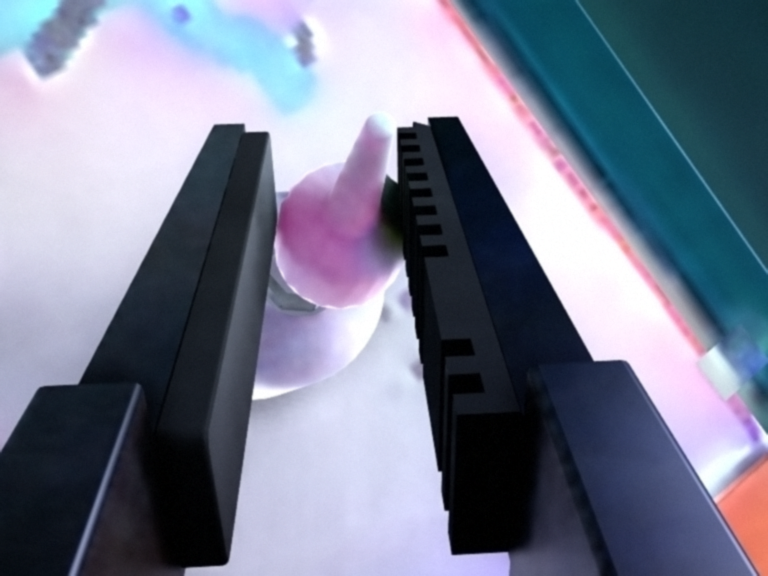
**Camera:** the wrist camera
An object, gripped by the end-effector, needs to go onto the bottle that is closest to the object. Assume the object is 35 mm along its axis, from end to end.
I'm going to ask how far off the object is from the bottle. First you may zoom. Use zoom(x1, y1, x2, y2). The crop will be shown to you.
zoom(170, 90, 460, 380)
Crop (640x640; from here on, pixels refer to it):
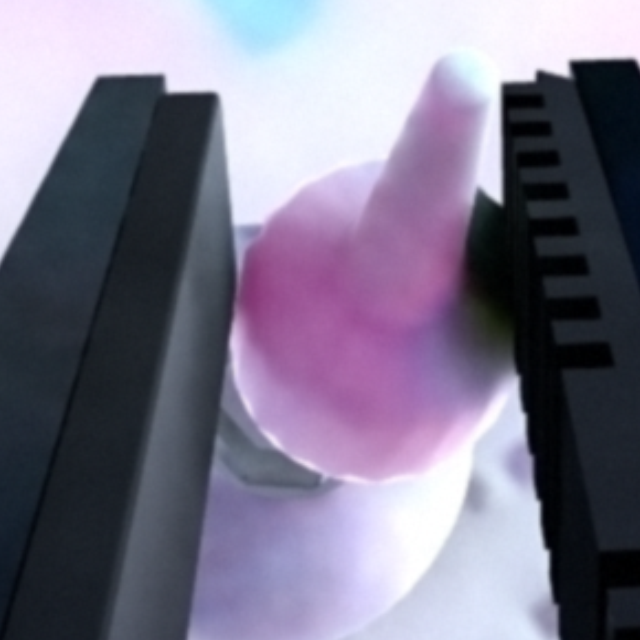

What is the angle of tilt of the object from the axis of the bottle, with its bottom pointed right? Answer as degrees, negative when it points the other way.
1.3

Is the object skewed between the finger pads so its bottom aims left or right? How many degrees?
left, 7.4°

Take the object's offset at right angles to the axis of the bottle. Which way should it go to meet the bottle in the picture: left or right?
Left

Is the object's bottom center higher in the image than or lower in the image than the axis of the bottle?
lower

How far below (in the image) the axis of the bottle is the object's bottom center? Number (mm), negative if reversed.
1

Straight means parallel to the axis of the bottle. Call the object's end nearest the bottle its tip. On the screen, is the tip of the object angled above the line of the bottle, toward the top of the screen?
No
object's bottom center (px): (369, 351)
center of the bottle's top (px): (290, 383)
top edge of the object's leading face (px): (369, 220)
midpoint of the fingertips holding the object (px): (373, 183)
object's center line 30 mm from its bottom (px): (438, 124)

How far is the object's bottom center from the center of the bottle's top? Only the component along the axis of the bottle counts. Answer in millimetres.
Can't tell exactly from nearly end-on: roughly 9 to 22 mm. A side view would settle it.
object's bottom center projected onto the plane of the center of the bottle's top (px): (344, 400)
